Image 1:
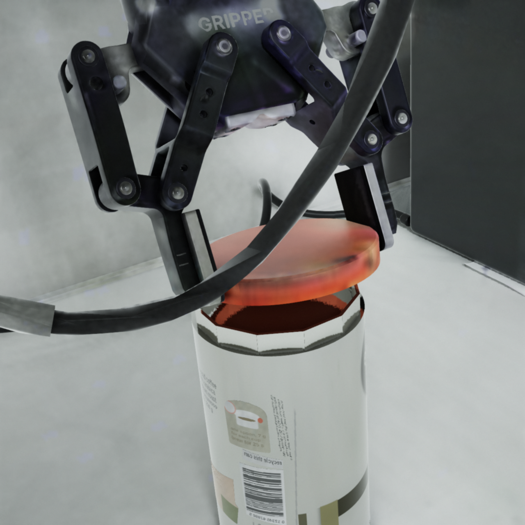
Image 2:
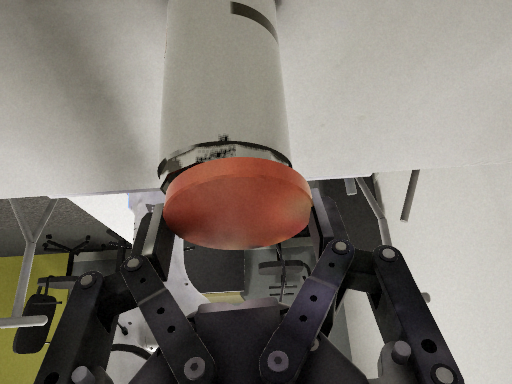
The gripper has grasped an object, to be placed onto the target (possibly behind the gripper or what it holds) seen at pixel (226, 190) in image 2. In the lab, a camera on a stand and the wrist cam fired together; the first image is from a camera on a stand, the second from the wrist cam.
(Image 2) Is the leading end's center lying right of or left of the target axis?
right

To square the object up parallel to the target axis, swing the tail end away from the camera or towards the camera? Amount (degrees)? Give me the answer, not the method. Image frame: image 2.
away, 10°

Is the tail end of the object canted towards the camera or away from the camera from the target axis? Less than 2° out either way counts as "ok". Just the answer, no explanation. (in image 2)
towards

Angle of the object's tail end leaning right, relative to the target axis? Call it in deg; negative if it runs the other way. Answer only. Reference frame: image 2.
0
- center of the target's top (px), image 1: (276, 289)
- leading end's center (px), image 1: (288, 269)
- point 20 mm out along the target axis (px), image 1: (272, 246)
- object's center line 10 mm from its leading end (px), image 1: (284, 247)
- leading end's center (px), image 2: (239, 202)
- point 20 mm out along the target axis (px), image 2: (227, 226)
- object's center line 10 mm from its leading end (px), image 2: (239, 219)
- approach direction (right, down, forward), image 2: [-0.06, -0.92, 0.39]
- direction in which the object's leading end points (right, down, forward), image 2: [-0.06, -0.83, 0.55]
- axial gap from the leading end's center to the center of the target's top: 7 mm
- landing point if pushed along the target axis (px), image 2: (238, 189)
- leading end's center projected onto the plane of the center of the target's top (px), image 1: (289, 285)

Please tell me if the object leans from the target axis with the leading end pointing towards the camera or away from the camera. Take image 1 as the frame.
towards

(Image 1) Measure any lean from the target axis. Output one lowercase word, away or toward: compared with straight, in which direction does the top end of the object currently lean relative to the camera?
away
